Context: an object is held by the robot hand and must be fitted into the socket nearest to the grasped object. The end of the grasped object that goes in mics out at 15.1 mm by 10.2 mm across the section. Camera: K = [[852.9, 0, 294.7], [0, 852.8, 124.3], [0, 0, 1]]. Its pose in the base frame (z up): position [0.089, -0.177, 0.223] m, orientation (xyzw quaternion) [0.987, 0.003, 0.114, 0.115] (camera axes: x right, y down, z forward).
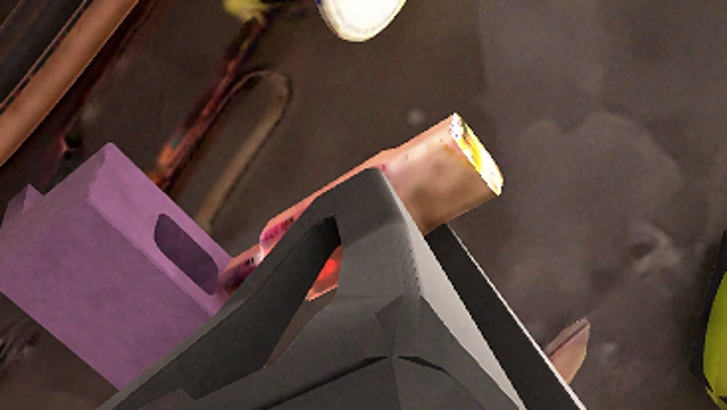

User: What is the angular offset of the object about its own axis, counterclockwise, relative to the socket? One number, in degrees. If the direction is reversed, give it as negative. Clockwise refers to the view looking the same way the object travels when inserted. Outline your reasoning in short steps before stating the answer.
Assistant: Across its leading end, its midline runs from [225, 267] to [257, 307]
Matched to the socket, that would run from [223, 271] to [259, 303]
So it's rolled about 12° clockwise
So: -12

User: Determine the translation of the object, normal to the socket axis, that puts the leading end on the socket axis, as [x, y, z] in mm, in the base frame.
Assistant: [-9.5, 9.9, 0.5]

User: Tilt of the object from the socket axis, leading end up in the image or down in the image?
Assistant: Up

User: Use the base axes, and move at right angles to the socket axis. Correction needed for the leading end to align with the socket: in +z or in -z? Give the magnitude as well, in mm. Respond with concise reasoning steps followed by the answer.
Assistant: Move down in the image ≈ -12.3 mm, along [0.54, -0.74, 0.39]
Move away from the camera ≈ -6.0 mm, along [0.47, -0.12, -0.88]
z: -12.3 × 0.39 + -6.0 × -0.88 = 0.5 mm
So: +z, 0.5 mm

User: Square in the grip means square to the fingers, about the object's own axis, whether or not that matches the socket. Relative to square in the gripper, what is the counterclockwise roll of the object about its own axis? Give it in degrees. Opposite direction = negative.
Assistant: -11

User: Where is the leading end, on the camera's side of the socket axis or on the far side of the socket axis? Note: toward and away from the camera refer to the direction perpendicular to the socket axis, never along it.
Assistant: Far side

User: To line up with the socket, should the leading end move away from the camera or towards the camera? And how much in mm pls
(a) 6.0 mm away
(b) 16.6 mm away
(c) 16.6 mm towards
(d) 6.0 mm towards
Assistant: d

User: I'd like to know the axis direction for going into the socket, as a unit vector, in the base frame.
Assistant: [-0.70, -0.66, -0.28]

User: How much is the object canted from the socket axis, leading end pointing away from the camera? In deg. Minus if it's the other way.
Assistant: 11
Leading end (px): [241, 287]
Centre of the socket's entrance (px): [187, 253]
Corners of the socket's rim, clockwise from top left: [160, 208], [219, 264], [214, 301], [151, 242]
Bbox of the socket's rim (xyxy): [151, 208, 219, 301]
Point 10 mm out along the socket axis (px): [223, 226]
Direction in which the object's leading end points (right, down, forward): [-0.74, 0.50, 0.45]
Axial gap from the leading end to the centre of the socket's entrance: 2.7 mm
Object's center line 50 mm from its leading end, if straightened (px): [433, 148]
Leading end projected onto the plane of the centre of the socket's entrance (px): [231, 294]
